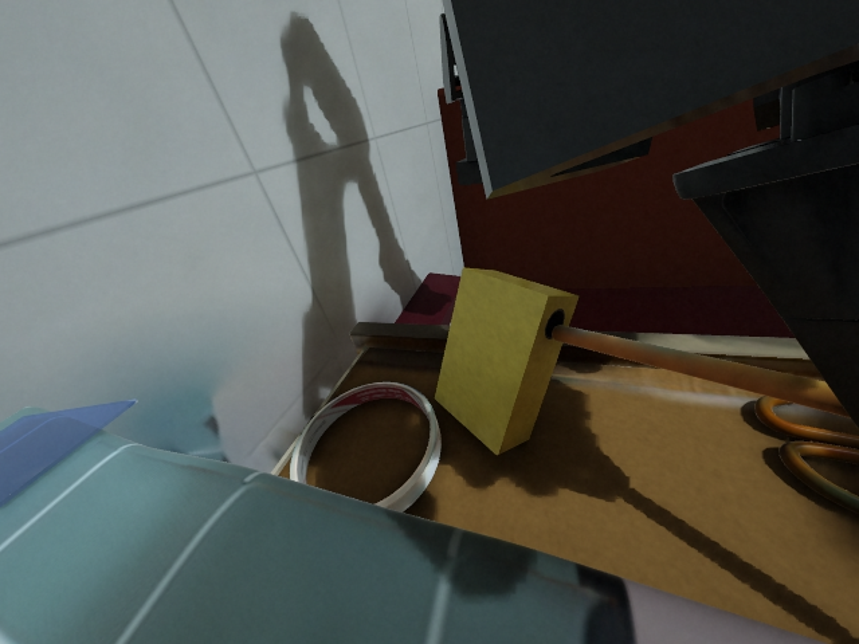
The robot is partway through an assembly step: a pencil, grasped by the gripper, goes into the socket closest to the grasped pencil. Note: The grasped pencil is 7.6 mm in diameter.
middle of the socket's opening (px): (555, 324)
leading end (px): (554, 332)
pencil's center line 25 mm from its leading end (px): (614, 346)
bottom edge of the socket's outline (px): (548, 337)
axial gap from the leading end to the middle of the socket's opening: 1.0 mm
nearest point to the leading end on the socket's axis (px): (556, 325)
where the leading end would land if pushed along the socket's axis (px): (552, 331)
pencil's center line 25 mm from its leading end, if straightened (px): (611, 356)
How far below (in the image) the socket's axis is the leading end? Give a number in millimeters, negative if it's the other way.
3.3
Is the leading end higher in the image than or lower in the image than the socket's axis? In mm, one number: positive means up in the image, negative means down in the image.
-3.3
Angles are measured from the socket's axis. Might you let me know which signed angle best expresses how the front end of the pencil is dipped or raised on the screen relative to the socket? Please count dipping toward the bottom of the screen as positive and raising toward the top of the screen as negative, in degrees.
+9.1°
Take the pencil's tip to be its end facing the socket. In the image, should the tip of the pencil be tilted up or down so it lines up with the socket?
up
